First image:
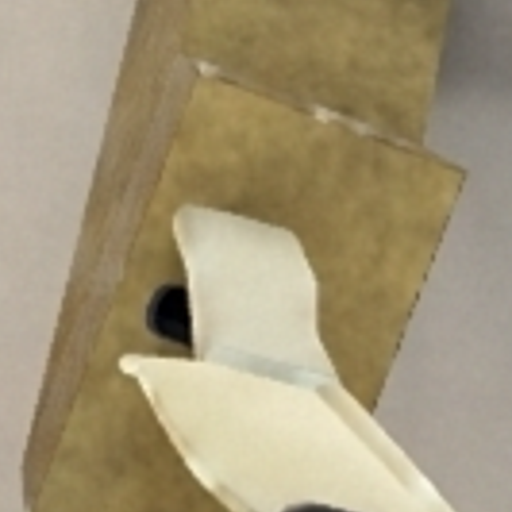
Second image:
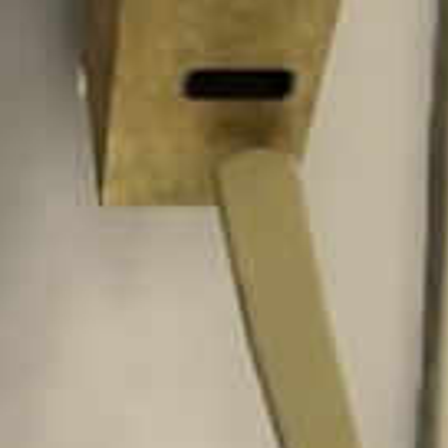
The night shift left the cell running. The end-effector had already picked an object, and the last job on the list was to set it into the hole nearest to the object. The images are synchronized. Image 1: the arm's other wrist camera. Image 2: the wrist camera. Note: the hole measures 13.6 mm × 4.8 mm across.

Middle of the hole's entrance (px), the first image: (223, 330)
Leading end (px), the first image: (233, 230)
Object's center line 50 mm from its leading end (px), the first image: (282, 317)
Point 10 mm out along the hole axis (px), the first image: (232, 347)
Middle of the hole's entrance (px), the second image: (238, 84)
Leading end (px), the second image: (251, 151)
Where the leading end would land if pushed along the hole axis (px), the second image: (249, 139)
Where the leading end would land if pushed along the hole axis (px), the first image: (231, 227)
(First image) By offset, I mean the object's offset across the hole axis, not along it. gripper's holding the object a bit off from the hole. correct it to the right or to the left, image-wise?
to the left
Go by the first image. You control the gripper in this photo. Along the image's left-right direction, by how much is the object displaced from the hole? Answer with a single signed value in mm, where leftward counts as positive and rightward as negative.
-0.8 mm
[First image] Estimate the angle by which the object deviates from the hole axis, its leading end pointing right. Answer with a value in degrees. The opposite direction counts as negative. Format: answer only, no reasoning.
+1
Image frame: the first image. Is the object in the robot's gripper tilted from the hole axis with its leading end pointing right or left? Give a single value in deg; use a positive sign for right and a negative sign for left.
+1
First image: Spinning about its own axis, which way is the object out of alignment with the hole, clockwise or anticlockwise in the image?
It's out anticlockwise.
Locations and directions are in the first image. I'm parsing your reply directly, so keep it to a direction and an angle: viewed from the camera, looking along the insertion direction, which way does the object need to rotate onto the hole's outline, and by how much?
clockwise 6°
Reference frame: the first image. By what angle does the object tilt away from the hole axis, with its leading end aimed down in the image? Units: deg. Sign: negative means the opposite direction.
-1
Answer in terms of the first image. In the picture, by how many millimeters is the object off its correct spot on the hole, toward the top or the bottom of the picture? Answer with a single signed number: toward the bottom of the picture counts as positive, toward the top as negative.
-9.9 mm
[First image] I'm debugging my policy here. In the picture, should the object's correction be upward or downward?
Downward
